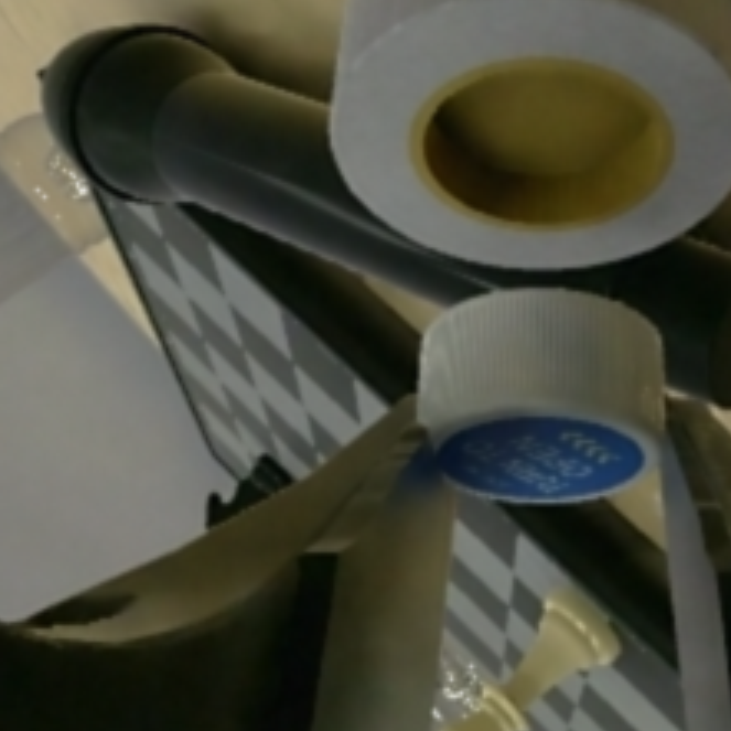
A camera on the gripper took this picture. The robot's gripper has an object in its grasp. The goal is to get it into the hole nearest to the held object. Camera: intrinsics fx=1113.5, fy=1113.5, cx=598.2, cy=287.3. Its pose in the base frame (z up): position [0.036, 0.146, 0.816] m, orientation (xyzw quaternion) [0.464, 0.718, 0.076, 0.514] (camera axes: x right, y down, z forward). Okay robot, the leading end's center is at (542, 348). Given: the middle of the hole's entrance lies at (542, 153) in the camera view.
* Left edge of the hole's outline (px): (423, 152)
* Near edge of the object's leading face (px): (542, 285)
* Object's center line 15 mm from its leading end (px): (540, 459)
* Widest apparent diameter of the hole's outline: 238 px
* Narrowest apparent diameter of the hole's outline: 155 px
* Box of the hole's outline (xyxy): [422, 68, 660, 224]
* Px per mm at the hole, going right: 7.6
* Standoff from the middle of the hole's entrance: 25 mm
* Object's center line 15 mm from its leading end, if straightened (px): (543, 457)
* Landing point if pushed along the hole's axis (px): (542, 195)
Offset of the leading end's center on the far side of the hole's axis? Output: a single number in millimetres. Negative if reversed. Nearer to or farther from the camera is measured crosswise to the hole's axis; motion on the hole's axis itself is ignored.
9
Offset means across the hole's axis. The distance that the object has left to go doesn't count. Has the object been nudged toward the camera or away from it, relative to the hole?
Away from it
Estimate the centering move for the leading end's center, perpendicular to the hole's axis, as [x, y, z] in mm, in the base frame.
[-9.0, 0.2, 0.3]
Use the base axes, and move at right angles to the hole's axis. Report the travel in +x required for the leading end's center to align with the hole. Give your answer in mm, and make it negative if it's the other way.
-9
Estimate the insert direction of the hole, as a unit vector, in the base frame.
[-0.04, -0.69, -0.72]
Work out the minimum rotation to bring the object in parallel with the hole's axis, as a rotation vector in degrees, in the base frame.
[-1, -1, 1]
